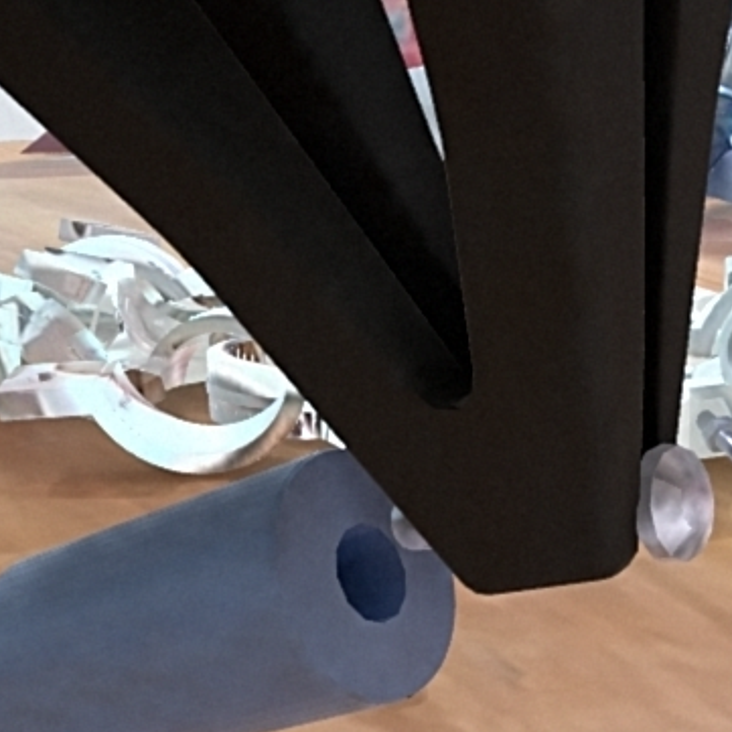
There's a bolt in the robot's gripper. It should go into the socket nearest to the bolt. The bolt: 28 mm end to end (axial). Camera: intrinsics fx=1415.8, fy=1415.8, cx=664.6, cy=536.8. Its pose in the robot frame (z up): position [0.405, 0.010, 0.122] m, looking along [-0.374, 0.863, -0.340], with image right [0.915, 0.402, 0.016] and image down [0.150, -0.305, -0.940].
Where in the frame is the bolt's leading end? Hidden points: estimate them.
x=410, y=522
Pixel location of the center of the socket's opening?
x=371, y=573
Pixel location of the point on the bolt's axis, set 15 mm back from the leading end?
x=555, y=513
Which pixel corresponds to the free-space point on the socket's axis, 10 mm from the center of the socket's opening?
x=461, y=546
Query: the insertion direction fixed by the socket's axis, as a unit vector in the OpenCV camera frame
[-0.85, 0.24, 0.48]
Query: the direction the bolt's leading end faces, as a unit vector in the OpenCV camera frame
[-0.83, 0.04, 0.55]
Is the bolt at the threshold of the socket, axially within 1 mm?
No
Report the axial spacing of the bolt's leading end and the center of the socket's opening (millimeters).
9
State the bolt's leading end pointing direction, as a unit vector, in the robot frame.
[-0.96, 0.13, -0.24]
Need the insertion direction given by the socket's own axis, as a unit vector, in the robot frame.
[-0.92, 0.00, -0.40]
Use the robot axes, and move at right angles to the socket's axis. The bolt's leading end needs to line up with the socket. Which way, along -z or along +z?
-z
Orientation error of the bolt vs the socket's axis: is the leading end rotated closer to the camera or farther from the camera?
Farther
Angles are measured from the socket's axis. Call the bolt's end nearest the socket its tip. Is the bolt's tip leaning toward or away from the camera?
It's leaning away from the camera.
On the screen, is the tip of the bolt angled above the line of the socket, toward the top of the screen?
Yes
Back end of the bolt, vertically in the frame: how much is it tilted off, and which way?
10°, down
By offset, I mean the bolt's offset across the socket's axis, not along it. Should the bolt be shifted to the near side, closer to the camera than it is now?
No
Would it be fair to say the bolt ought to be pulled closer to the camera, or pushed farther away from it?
pushed
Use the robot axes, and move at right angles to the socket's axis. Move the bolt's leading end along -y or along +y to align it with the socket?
+y
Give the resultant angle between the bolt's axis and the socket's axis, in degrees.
12
